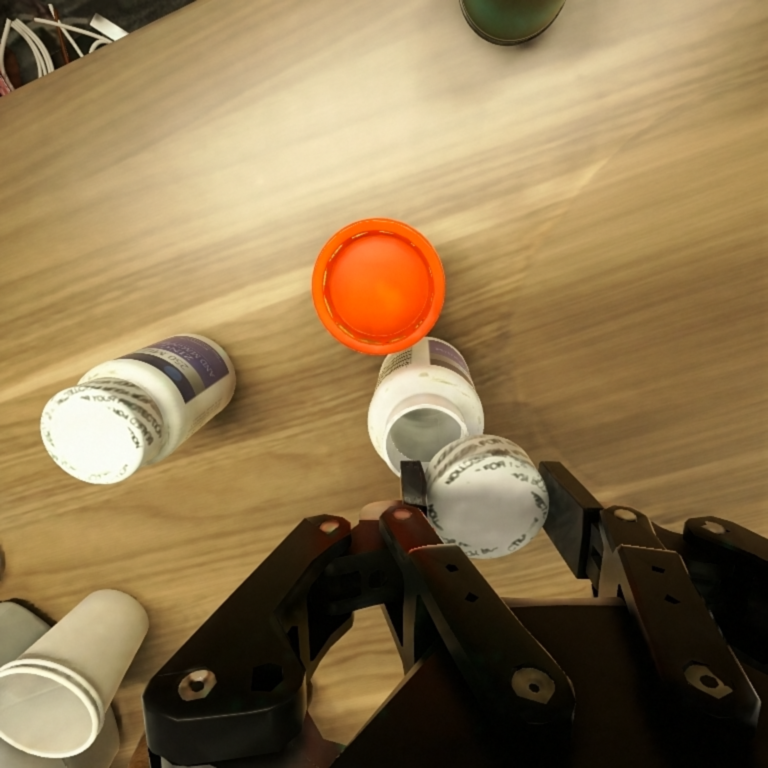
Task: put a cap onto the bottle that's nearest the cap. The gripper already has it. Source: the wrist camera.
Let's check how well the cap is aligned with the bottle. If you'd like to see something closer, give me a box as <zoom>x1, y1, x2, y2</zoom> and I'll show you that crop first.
<zoom>290, 260, 640, 610</zoom>
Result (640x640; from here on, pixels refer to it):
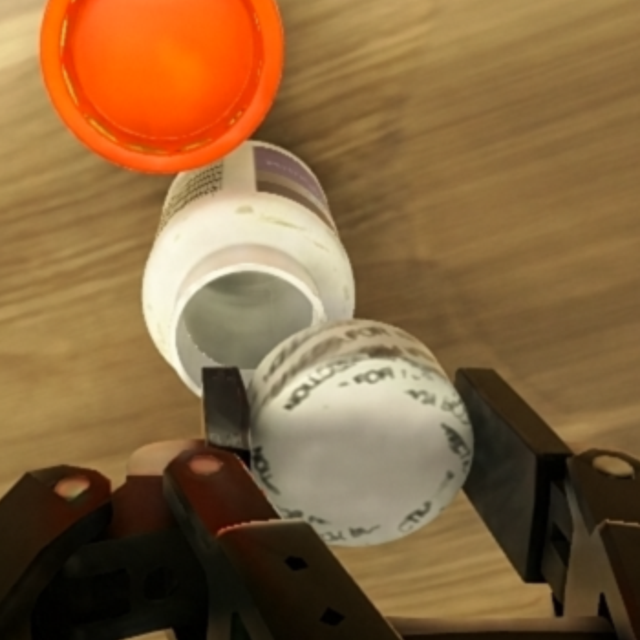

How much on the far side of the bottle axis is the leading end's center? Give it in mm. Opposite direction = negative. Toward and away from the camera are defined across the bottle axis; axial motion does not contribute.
14.8

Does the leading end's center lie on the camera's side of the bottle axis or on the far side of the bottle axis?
Far side

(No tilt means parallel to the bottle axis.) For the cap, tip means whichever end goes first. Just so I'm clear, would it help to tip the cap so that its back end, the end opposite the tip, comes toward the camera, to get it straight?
Yes

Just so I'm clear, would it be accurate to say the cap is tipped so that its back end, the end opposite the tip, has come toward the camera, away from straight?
No

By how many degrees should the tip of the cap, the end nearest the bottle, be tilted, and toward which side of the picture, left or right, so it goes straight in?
3.3° to the right

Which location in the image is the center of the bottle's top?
(248,340)

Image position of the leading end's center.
(344,405)

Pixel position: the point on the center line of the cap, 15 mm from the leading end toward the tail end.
(360,452)

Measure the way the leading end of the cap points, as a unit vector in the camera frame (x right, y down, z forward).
[0.00, -0.35, 0.94]

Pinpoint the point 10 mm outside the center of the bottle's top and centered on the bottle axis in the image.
(249,363)

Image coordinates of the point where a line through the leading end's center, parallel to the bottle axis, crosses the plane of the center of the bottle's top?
(342,398)

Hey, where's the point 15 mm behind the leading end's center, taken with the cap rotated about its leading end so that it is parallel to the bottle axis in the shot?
(354,448)
